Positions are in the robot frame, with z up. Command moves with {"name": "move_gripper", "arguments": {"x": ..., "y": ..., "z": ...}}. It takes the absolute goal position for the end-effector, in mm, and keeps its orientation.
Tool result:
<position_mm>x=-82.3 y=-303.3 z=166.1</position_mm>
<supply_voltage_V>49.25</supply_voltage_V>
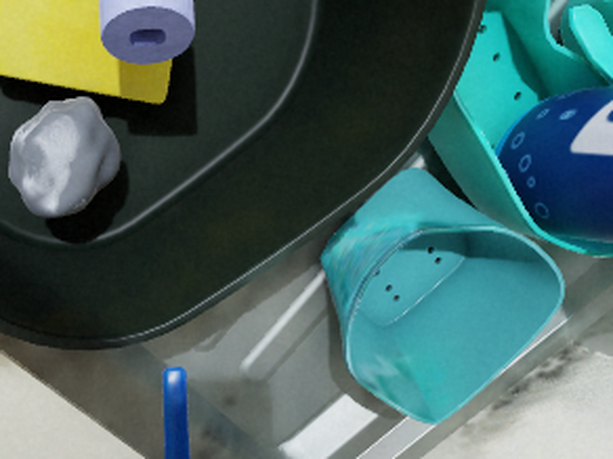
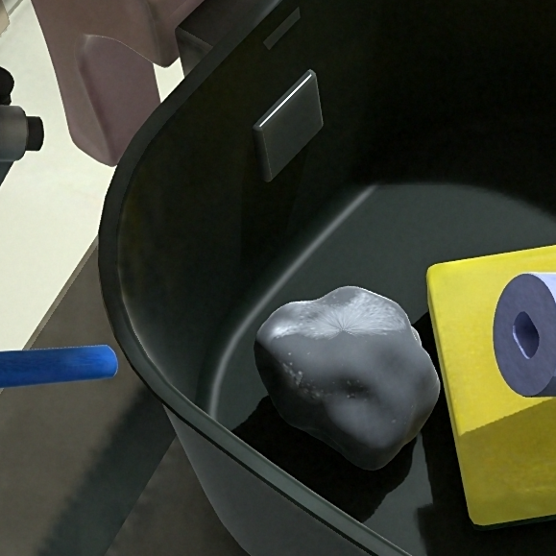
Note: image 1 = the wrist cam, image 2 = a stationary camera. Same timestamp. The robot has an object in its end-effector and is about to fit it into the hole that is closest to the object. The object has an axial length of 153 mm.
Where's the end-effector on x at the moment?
-82.3
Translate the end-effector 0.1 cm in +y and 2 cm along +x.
{"name": "move_gripper", "arguments": {"x": -62.3, "y": -302.3, "z": 166.1}}
